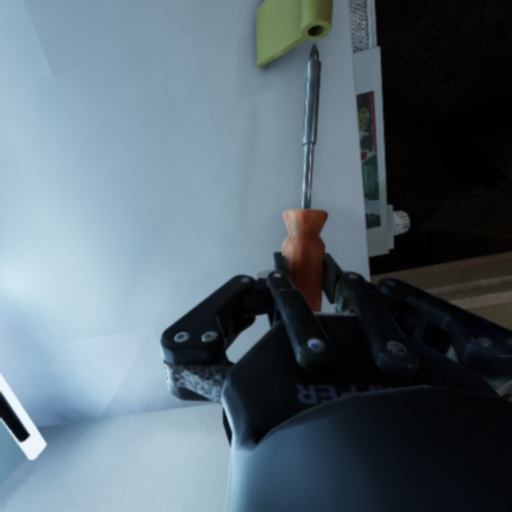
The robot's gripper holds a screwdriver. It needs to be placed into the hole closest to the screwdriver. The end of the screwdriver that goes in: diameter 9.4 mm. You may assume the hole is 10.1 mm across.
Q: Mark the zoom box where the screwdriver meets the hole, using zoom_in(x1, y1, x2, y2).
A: zoom_in(270, 0, 370, 100)
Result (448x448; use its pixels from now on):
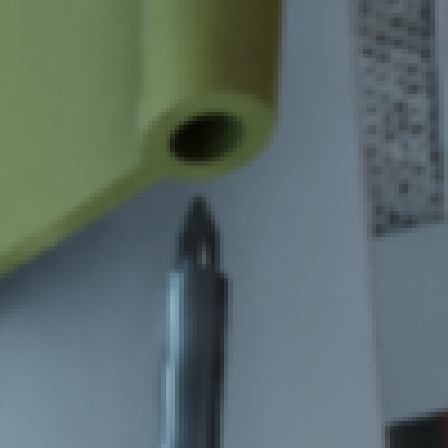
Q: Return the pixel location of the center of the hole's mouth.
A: (206, 138)
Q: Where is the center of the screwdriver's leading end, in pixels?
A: (199, 198)
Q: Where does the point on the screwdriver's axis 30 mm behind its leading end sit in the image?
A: (186, 434)
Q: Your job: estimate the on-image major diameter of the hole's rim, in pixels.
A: 77 px
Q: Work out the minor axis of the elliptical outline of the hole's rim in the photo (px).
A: 47 px
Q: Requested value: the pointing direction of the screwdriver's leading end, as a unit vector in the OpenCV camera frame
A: [0.02, -0.99, -0.16]
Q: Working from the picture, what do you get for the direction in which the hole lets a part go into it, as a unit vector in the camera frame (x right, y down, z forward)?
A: [-0.02, -0.96, -0.28]
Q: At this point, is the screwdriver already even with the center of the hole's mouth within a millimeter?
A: no
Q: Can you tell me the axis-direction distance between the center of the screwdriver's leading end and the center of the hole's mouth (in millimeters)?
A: 6.4 mm
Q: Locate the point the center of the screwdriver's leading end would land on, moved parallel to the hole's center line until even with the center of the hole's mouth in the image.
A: (202, 141)
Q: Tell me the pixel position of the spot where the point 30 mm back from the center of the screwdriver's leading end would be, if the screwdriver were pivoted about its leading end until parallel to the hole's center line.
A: (187, 446)
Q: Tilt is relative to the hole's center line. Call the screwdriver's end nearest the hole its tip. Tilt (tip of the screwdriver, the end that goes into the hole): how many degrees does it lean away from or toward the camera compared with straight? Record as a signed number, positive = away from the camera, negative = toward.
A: 7°
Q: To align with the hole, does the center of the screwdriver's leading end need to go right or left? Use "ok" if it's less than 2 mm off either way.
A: ok
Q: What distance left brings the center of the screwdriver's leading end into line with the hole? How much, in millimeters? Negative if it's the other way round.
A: -0.6
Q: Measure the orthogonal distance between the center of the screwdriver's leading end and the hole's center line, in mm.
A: 0.7 mm
